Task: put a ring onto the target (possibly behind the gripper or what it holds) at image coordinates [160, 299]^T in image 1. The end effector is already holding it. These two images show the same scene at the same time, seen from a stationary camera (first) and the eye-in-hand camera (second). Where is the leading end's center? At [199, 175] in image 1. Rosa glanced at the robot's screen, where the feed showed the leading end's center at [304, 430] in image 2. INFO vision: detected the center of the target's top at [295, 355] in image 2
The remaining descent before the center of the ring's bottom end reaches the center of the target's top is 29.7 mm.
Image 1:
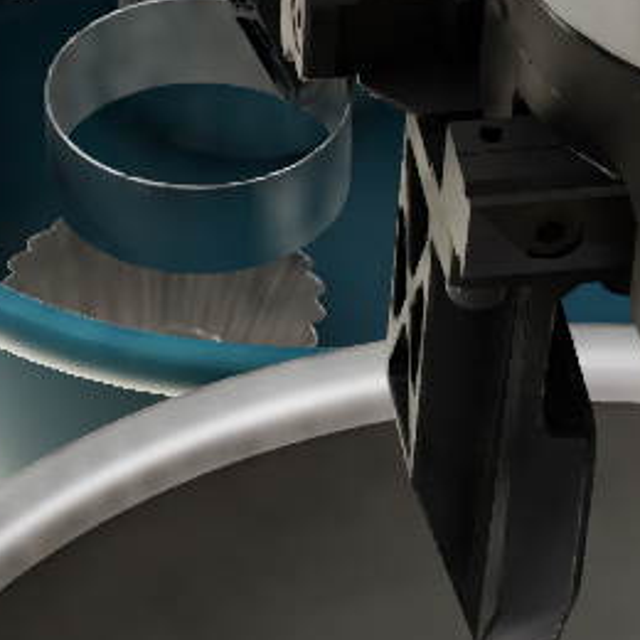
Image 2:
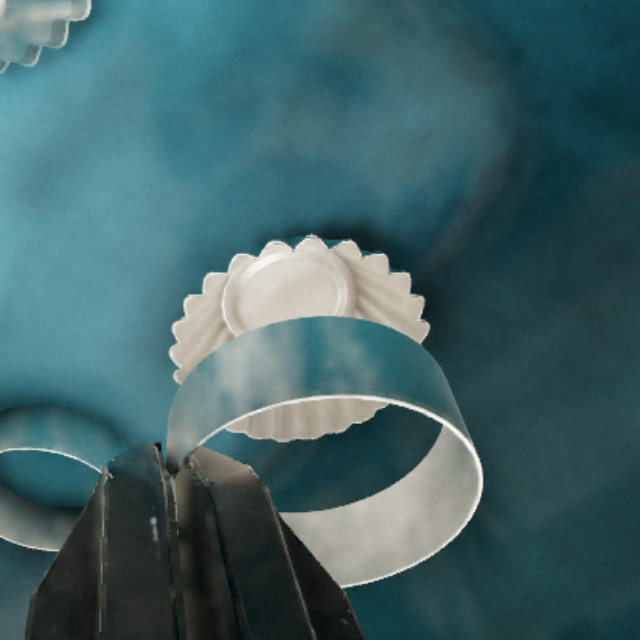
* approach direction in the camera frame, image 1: [-0.01, 0.73, 0.68]
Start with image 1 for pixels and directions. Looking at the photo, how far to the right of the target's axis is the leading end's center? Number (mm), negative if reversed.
6.0
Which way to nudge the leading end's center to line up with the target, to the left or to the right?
left
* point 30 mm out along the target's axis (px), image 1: [161, 155]
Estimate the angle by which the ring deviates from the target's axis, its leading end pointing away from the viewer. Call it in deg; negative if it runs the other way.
0.7
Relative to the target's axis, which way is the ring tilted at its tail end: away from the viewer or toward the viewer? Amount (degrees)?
toward, 0.7°
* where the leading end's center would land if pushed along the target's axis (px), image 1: [197, 317]
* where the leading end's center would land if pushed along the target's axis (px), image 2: [290, 327]
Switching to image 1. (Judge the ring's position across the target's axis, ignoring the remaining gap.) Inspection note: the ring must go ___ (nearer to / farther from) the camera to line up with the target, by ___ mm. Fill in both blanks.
Farther from, 4.4 mm
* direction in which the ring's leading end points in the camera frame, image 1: [0.01, 0.73, 0.69]
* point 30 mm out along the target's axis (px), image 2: [310, 460]
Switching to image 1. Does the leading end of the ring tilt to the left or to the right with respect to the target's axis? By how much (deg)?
right, 0.8°
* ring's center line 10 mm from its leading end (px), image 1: [198, 125]
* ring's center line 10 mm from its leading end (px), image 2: [311, 474]
